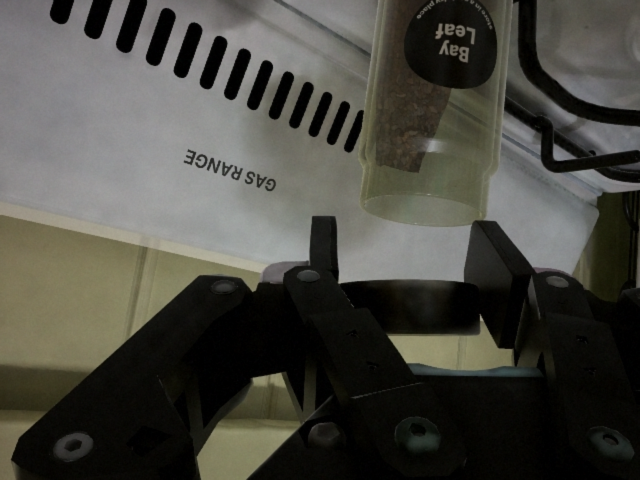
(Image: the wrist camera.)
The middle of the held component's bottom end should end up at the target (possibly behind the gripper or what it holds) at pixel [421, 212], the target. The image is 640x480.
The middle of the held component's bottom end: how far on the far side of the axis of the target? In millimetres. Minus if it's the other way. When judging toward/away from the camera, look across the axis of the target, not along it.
0
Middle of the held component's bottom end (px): (402, 287)
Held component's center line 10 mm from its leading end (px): (402, 321)
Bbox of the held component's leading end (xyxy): [329, 278, 478, 293]
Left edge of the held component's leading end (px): (329, 287)
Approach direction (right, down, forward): [0.14, -0.98, 0.17]
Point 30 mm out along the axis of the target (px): (410, 311)
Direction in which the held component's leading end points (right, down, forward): [0.01, -0.98, 0.18]
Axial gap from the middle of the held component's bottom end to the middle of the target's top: 23 mm
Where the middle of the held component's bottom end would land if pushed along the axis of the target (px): (410, 211)
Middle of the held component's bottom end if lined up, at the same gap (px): (413, 288)
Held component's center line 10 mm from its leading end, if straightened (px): (398, 320)
